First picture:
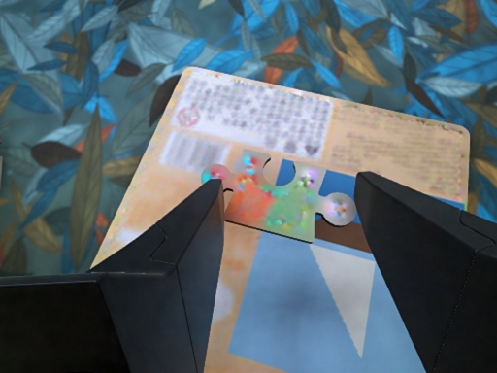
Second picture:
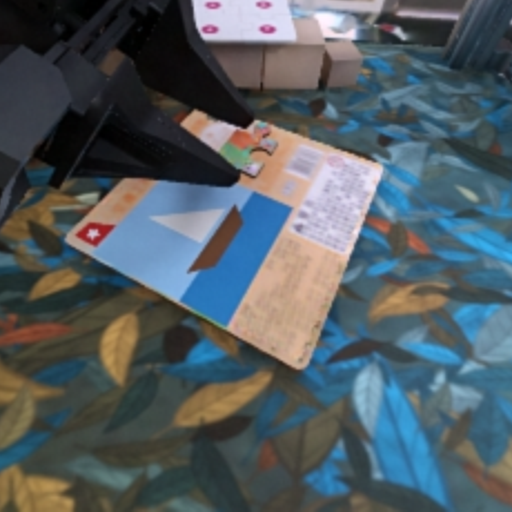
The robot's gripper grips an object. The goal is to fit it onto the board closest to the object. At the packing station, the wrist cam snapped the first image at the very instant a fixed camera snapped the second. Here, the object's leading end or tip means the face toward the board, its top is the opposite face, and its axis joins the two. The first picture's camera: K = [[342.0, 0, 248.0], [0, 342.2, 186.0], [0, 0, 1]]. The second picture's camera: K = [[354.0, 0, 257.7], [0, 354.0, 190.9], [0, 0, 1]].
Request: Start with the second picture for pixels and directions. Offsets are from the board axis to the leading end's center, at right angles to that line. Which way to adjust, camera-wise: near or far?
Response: Near.

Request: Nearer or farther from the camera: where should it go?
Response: nearer

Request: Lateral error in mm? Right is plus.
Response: 3 mm
